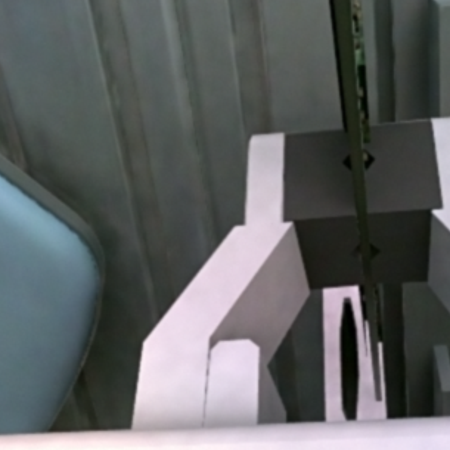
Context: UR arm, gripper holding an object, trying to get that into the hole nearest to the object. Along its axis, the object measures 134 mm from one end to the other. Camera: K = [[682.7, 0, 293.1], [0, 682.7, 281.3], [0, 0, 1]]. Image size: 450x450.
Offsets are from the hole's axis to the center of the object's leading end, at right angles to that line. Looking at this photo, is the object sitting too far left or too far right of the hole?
It's sitting too far right.
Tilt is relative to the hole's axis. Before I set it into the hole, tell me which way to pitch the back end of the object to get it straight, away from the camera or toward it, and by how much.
Away from the camera by 1.6°
